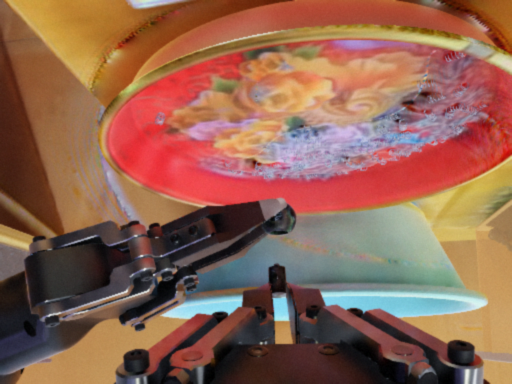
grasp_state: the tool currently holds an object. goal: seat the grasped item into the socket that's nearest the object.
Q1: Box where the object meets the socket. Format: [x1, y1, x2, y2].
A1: [230, 200, 340, 310]
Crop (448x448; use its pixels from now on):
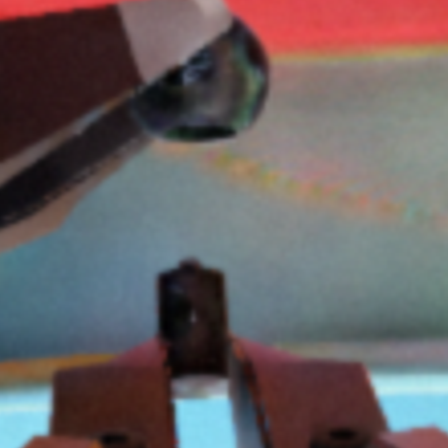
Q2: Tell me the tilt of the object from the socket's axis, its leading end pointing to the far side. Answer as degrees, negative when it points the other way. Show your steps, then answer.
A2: If it were straight, the object would be seen about 81° from end-on
It's seen about 70° from end-on
Its back end leans 81 - 70 = 11° to the near side, so its leading end points to the far side
=> 11
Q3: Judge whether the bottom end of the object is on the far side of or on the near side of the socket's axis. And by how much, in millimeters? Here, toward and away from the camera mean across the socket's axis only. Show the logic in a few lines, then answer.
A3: Leading end at [189, 261], socket at [199, 133]
Gap along the axis ≈ 15.6 mm
Pushed straight in, it lands at [185, 133]
Its miss has a component of 0.5 px to the near side
Scale that way ≈ 1.85 px/mm
Offset = 0.5 / 1.85 = 0.3 mm
=> near side, 0.3 mm
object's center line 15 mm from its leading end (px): [195, 385]
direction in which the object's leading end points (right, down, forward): [-0.03, -0.88, 0.48]
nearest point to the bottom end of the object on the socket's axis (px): [203, 261]
